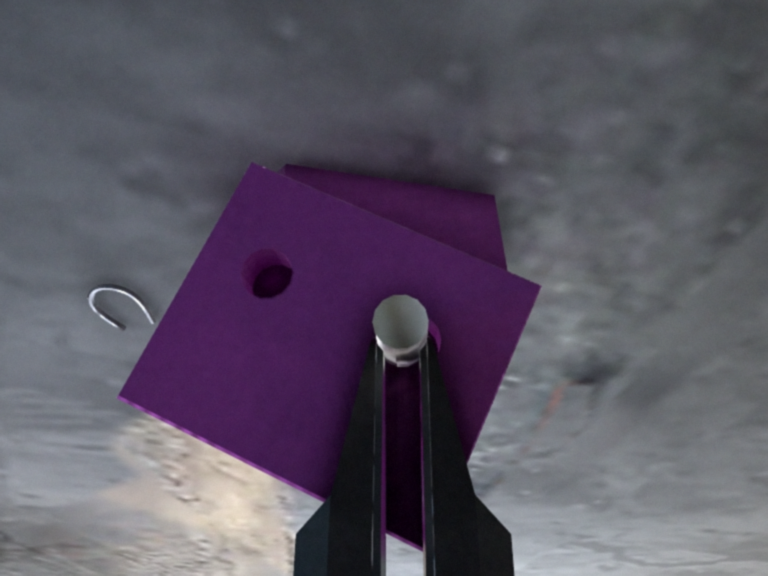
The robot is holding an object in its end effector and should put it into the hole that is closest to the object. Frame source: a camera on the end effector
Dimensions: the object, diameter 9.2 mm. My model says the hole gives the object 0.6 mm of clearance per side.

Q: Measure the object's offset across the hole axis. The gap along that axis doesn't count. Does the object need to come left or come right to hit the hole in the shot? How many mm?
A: Right, 2.3 mm
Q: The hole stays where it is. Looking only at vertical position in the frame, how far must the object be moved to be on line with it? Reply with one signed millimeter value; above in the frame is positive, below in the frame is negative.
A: +0.9 mm
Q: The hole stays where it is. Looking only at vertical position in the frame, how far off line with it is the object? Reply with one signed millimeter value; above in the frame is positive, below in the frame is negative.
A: -0.9 mm
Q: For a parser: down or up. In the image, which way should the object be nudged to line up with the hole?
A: up
